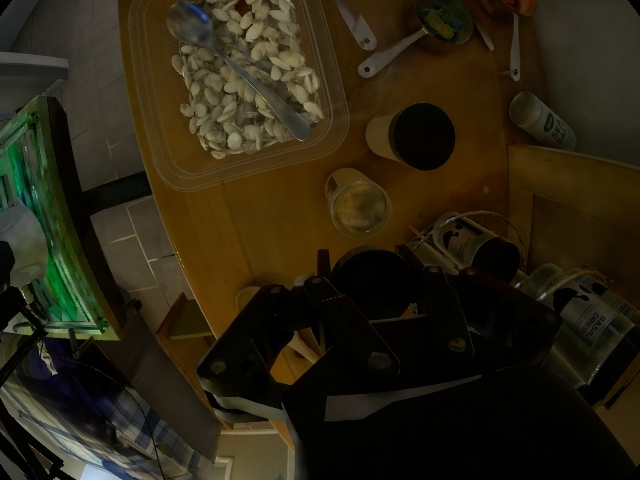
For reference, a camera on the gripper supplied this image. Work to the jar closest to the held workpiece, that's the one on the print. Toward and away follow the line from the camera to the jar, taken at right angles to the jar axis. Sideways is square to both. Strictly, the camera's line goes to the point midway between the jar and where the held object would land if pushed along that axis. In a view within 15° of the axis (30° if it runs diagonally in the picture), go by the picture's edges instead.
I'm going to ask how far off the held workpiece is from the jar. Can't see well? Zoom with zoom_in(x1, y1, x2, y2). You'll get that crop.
zoom_in(290, 120, 490, 320)
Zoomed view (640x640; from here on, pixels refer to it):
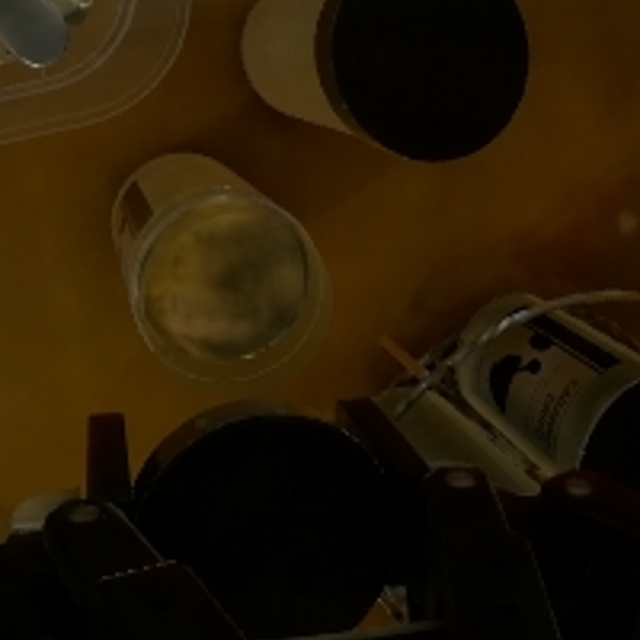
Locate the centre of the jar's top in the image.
(240, 308)
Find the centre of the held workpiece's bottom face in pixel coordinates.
(252, 524)
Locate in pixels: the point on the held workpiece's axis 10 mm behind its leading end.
(266, 546)
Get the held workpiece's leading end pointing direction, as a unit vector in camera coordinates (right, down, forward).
[-0.05, -0.19, 0.98]
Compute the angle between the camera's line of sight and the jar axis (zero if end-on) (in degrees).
21 degrees
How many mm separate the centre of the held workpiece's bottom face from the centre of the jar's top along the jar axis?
39.7 mm
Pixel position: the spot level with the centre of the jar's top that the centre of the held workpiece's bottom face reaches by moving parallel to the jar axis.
(213, 427)
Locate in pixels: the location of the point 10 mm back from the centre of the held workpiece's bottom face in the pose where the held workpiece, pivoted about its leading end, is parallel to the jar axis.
(265, 556)
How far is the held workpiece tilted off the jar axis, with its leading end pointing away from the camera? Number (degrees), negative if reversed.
10
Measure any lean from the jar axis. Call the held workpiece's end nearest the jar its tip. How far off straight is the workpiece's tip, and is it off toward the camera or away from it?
10°, away from the camera
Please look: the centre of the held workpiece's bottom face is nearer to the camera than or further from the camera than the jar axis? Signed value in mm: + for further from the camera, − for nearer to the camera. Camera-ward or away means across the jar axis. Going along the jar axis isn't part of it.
20.9
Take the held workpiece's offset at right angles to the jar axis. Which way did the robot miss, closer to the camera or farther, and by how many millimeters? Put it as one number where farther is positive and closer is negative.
+20.9 mm
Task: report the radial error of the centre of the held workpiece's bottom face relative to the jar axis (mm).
26.7 mm
